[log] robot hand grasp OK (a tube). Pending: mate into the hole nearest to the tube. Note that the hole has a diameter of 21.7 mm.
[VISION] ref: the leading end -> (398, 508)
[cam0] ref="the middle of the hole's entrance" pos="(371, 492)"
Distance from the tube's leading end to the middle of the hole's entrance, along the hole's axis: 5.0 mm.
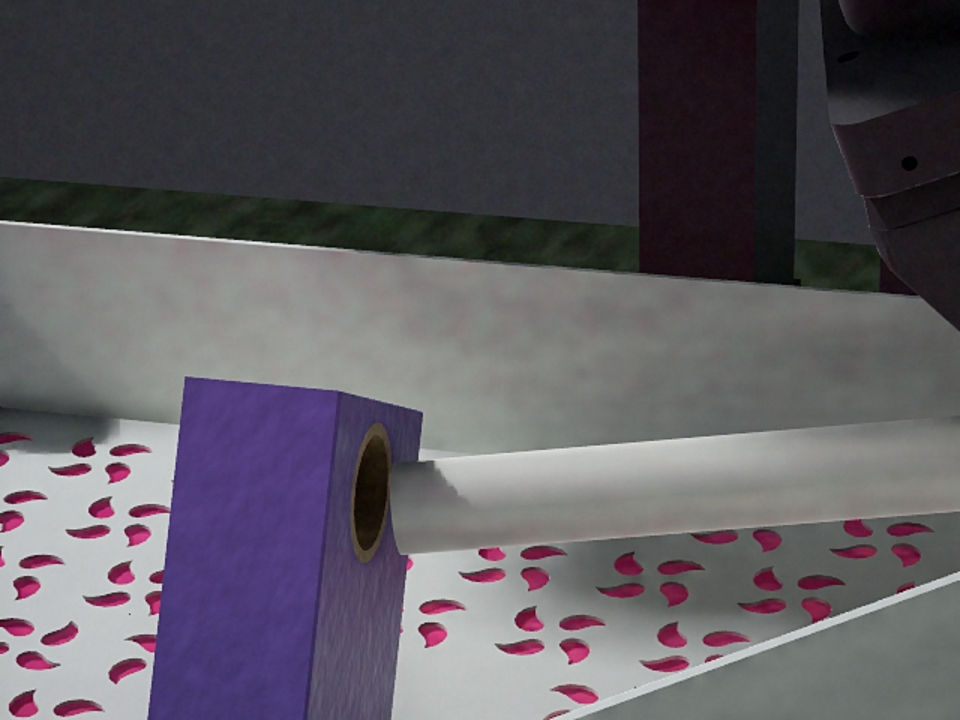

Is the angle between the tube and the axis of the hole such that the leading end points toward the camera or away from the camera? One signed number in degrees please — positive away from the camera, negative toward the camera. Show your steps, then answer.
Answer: If it were straight, the tube would be seen about 75° from end-on
It's seen about 81° from end-on
Its rear end leans 81 - 75 = 6° away from the camera, so its leading end points toward the camera
=> -6
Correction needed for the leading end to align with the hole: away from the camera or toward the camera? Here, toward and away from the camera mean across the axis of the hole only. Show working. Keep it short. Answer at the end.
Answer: Leading end at (398, 508), hole at (371, 492)
Gap along the axis ≈ 5.0 mm
Pushed straight in, it lands at (372, 506)
Its miss has a component of 2.7 px away from the camera
Scale that way ≈ 1.46 px/mm
Offset = 2.7 / 1.46 = 1.8 mm
=> Toward
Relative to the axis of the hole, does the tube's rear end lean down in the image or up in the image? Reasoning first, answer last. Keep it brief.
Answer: Leading end at (398, 508)
50 mm back along its center line: (663, 487)
If it were straight, that would be at (659, 535)
The difference has a component of 48.6 px up in the image
At about 5.42 px/mm, that's 48.6 / 5.42 = 9.0 mm
Its rear end leans asin(9.0 / 50) = 10° that way, so its leading end points down in the image
=> Up
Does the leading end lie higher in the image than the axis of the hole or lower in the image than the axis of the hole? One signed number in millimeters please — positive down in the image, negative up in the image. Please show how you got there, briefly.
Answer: Leading end at (398, 508), hole at (371, 492)
Gap along the axis ≈ 5.0 mm
Pushed straight in, it lands at (372, 506)
Its miss has a component of 13.1 px down in the image
Scale that way ≈ 5.33 px/mm
Offset = 13.1 / 5.33 = 2.5 mm
=> 2.5
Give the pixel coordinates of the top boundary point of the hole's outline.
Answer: (377, 434)
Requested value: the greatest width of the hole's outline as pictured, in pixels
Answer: 116 px
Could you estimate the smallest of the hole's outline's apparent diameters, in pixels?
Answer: 32 px
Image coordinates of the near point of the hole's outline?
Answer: (355, 491)
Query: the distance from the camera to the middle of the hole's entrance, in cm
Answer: 55.1 cm
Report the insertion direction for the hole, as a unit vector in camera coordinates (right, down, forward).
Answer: [-0.97, -0.09, 0.24]
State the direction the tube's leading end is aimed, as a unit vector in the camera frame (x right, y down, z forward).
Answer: [-0.99, 0.09, 0.13]
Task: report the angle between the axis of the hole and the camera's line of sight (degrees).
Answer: 74 degrees
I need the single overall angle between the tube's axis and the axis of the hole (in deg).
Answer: 12 degrees
